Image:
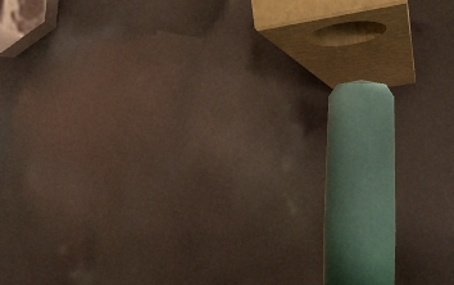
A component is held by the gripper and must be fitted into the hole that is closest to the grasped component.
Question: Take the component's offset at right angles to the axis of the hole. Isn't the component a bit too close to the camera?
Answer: No
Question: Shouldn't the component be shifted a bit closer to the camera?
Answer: Yes
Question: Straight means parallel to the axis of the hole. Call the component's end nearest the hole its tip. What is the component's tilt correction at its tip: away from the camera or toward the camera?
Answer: The tip needs 6° away from the camera.
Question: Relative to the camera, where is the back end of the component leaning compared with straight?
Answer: Away from the camera
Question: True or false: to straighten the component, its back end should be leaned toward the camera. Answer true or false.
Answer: true
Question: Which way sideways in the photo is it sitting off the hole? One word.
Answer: right
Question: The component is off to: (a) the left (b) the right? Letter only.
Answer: b
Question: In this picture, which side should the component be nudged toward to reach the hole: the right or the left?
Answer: It should be nudged toward the left.
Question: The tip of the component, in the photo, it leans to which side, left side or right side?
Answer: right
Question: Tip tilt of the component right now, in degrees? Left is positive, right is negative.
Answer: -8°
